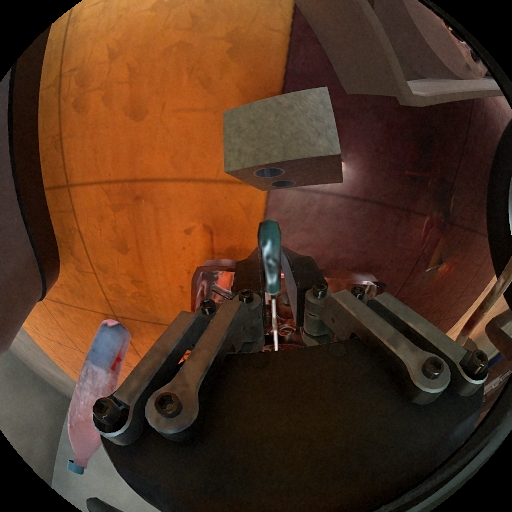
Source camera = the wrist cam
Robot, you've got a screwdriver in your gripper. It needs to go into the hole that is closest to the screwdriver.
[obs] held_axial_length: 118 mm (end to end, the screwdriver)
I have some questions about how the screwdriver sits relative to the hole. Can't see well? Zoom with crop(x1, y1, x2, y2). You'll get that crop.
crop(190, 140, 360, 310)
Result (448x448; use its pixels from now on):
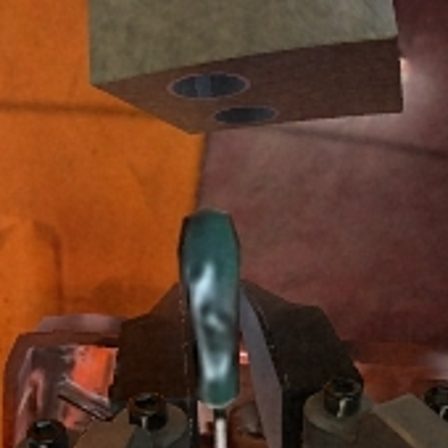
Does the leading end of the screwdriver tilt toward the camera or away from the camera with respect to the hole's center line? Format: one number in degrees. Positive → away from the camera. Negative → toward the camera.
-5
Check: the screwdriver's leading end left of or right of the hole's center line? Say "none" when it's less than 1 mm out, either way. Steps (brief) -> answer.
Leading end at (206, 205), hole at (208, 86)
Gap along the axis ≈ 27.5 mm
Pushed straight in, it lands at (199, 92)
Its miss has a component of 9.0 px left
Scale that way ≈ 4.26 px/mm
Offset = 9.0 / 4.26 = 2.1 mm
So: left
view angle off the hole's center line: 72°
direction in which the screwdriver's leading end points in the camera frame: [-0.07, -0.99, -0.15]
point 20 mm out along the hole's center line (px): (213, 170)
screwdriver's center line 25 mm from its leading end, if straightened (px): (212, 312)
